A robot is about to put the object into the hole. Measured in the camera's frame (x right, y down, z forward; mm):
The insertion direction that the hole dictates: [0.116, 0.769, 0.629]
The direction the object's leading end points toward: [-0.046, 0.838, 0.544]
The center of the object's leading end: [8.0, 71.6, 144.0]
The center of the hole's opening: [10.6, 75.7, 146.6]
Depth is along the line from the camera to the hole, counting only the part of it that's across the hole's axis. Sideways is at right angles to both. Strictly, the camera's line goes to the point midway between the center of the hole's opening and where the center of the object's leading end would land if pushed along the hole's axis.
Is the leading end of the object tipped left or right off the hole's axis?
left
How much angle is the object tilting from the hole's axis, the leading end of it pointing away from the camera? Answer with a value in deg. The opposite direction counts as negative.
-5
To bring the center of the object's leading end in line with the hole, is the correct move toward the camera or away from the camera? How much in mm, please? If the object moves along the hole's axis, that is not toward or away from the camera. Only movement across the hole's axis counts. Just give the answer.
toward, 0.8 mm
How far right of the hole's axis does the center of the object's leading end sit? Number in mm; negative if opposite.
-1.9
